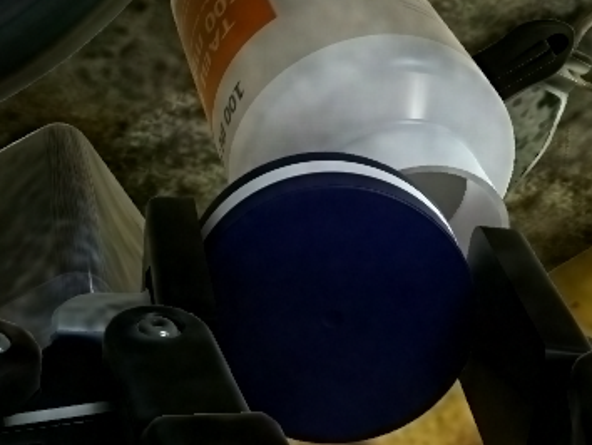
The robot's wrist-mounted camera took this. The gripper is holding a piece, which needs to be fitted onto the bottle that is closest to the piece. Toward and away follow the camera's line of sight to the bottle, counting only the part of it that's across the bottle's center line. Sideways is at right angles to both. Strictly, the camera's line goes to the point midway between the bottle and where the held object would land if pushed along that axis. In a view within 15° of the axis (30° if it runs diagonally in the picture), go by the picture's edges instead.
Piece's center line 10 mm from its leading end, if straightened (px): (337, 325)
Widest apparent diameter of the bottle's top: 201 px
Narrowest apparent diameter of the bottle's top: 145 px
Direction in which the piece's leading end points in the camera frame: [0.10, -0.27, 0.96]
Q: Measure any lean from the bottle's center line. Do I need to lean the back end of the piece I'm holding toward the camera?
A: No.
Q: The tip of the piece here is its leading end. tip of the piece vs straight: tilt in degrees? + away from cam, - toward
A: +18°
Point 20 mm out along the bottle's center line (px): (455, 328)
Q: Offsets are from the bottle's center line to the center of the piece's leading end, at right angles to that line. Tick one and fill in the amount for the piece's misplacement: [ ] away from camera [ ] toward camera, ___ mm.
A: Toward camera, 15.1 mm
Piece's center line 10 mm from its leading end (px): (328, 308)
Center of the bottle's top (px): (412, 245)
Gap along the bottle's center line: 15.7 mm
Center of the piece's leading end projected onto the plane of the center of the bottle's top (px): (293, 216)
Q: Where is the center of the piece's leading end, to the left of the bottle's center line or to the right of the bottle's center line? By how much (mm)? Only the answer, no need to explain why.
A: 15.0 mm left
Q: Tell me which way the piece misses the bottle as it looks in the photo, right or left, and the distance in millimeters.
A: Left, 15.0 millimeters
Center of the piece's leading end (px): (319, 279)
